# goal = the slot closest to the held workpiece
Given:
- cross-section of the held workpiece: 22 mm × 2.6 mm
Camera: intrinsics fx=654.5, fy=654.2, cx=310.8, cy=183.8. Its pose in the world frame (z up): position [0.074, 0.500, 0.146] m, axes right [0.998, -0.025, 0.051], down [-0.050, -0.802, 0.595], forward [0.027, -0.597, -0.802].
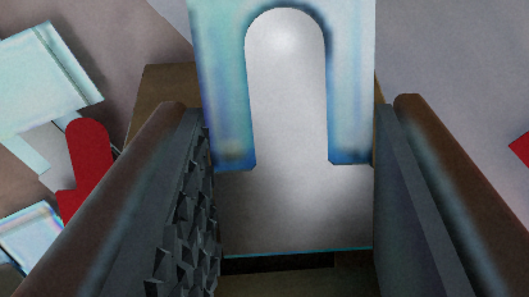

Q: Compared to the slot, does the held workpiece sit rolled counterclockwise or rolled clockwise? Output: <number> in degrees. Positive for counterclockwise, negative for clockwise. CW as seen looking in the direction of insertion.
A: -2
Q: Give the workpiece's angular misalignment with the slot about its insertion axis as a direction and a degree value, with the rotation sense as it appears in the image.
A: clockwise 2 deg
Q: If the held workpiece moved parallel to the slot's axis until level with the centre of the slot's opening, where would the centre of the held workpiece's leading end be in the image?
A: x=298, y=264
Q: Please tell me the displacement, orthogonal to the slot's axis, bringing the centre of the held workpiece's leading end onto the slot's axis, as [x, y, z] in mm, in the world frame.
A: [-5.9, 0.0, -0.5]
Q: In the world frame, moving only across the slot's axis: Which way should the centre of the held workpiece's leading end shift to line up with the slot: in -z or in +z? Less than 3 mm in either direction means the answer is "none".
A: none
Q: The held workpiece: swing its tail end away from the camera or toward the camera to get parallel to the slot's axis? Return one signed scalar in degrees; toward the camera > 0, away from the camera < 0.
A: 2
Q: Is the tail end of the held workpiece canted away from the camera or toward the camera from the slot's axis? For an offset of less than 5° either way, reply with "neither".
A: neither
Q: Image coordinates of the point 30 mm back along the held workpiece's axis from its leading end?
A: x=285, y=67
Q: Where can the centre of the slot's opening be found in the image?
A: x=260, y=264
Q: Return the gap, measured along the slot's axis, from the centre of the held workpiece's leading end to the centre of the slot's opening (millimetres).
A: 2.6 mm
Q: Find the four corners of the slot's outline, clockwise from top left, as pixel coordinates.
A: x=184, y=261, x=334, y=250, x=337, y=266, x=183, y=279
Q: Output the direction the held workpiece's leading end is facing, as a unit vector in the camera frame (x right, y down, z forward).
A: [0.04, 0.82, 0.58]
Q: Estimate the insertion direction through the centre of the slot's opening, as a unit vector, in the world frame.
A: [0.00, -1.00, 0.00]
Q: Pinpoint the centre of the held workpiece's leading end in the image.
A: x=298, y=251
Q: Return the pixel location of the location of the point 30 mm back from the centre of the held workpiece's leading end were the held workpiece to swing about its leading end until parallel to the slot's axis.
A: x=289, y=70
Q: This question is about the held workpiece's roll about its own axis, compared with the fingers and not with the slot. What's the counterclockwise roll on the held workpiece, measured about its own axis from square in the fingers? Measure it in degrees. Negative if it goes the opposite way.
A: 1
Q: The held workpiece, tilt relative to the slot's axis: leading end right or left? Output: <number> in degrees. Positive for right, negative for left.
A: 1
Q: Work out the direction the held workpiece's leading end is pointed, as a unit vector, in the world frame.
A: [0.01, -1.00, 0.03]
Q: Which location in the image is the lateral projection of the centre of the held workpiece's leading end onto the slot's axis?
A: x=259, y=251
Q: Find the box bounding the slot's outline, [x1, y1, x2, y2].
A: [183, 250, 337, 279]
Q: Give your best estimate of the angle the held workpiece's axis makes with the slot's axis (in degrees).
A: 2°
